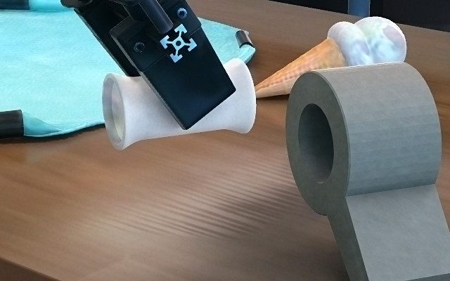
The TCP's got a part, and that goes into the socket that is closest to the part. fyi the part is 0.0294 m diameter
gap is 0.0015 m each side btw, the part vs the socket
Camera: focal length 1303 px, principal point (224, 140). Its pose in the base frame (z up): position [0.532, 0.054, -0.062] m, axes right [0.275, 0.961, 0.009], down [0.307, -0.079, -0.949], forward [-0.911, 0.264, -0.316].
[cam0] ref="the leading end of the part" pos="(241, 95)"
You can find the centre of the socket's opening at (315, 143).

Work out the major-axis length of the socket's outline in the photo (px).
80 px
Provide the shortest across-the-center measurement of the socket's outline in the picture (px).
34 px
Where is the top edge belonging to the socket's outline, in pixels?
(310, 103)
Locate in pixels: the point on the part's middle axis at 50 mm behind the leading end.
(118, 110)
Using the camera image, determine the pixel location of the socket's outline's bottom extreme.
(320, 183)
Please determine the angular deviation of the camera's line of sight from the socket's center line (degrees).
64.9 degrees
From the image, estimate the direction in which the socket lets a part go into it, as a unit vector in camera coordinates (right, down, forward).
[0.93, -0.11, 0.36]
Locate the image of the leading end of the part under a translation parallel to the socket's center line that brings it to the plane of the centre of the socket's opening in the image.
(313, 87)
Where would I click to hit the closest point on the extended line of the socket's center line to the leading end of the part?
(244, 152)
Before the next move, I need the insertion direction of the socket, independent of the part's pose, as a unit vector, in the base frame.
[-0.11, 0.99, 0.00]
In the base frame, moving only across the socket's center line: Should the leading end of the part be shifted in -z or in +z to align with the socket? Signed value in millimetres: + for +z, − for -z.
-22.1
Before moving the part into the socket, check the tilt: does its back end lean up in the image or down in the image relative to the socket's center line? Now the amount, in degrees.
Down, 0.9 degrees
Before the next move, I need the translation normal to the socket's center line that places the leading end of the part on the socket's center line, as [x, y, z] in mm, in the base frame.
[3.8, 0.4, -22.1]
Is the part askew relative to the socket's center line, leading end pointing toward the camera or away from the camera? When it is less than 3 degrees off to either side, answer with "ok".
ok
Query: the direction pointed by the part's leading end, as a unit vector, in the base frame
[-0.10, 0.99, 0.02]
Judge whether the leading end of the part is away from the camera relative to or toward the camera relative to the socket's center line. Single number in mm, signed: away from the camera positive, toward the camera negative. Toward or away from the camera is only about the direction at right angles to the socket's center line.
-3.7
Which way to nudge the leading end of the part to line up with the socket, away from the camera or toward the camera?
Away
